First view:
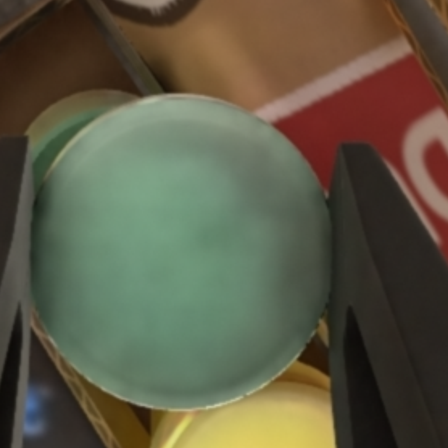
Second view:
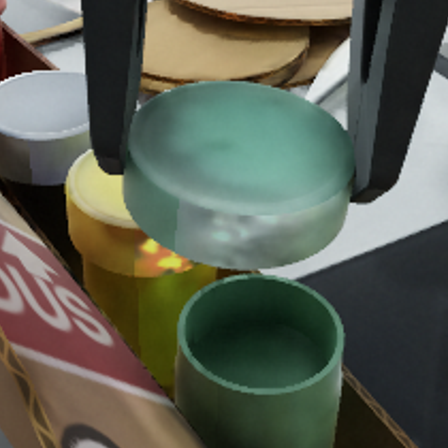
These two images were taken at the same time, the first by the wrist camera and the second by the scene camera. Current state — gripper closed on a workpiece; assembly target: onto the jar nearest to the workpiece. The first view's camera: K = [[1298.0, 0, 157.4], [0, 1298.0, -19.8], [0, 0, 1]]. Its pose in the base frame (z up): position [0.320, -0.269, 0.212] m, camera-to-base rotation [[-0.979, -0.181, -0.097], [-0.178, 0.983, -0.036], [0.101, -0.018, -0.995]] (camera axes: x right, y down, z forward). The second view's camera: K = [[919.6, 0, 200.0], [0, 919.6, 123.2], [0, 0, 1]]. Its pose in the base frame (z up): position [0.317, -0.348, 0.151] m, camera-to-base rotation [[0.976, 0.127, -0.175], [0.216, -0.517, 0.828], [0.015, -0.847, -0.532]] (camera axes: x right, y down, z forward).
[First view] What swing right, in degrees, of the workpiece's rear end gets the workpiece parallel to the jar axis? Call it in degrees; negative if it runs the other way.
4.3

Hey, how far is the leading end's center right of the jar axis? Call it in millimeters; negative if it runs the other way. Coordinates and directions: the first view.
4.8

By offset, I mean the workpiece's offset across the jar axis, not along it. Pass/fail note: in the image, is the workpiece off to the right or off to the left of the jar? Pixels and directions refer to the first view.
Off to the right

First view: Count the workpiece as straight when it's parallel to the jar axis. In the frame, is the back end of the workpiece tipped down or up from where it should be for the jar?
up
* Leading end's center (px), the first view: [177, 240]
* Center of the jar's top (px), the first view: [114, 208]
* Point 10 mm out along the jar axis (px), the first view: [120, 222]
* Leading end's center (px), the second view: [234, 193]
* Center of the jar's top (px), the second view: [260, 329]
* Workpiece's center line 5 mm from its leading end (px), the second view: [238, 163]
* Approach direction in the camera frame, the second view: [-0.01, 0.85, 0.53]
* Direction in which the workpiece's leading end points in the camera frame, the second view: [-0.09, 0.82, 0.56]
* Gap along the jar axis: 25.9 mm
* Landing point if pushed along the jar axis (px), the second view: [228, 331]
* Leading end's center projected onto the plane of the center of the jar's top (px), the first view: [153, 202]

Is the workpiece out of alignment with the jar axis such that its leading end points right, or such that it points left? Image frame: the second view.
Left

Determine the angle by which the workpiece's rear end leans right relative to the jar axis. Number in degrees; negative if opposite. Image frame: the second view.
4.4

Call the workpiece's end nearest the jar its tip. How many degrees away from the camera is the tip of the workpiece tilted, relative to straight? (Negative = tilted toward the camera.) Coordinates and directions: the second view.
1.7°

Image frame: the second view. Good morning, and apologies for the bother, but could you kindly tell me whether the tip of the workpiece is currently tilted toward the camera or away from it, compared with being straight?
Away
